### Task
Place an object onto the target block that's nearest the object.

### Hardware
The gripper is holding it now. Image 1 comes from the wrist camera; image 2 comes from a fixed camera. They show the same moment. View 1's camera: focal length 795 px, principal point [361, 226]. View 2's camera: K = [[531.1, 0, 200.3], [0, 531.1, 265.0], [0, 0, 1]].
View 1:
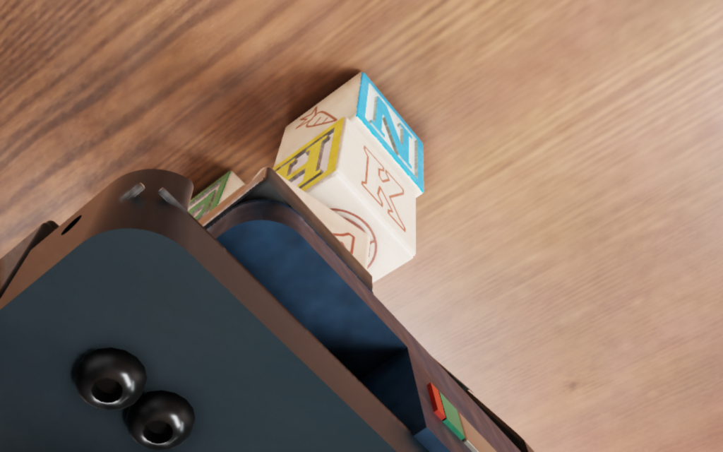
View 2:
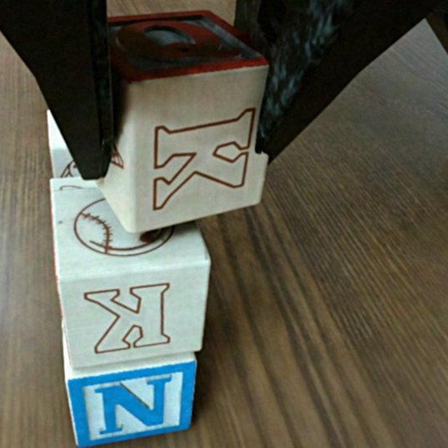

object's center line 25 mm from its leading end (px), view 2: [173, 65]

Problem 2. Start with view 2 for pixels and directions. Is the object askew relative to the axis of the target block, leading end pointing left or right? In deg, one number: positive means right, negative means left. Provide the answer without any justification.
-1

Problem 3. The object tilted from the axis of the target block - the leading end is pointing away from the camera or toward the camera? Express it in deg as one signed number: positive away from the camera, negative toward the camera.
-1

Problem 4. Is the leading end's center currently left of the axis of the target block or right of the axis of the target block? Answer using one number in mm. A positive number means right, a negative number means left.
+9

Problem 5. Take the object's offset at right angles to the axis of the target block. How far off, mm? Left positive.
-9 mm
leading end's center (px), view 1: [283, 243]
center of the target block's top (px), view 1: [329, 246]
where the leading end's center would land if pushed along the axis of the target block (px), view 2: [167, 203]
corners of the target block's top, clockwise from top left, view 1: [241, 235], [336, 169], [417, 257], [324, 314]
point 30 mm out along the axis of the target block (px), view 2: [121, 83]
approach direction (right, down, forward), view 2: [-0.07, 0.74, 0.67]

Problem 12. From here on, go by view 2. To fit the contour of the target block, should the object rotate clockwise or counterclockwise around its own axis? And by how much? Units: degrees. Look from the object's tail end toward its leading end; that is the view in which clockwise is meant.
clockwise, 13°

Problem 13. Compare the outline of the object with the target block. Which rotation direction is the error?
Counterclockwise
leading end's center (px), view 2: [168, 181]
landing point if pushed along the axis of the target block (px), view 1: [286, 229]
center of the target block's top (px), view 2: [125, 221]

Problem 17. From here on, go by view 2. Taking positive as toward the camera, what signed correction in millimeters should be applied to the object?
+7 mm

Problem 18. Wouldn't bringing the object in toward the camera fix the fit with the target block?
Yes

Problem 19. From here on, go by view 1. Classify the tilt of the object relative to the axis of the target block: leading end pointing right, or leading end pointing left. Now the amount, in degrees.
right, 1°

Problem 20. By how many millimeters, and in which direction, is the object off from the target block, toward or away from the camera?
2 mm toward the camera

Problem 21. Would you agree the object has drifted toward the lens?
Yes
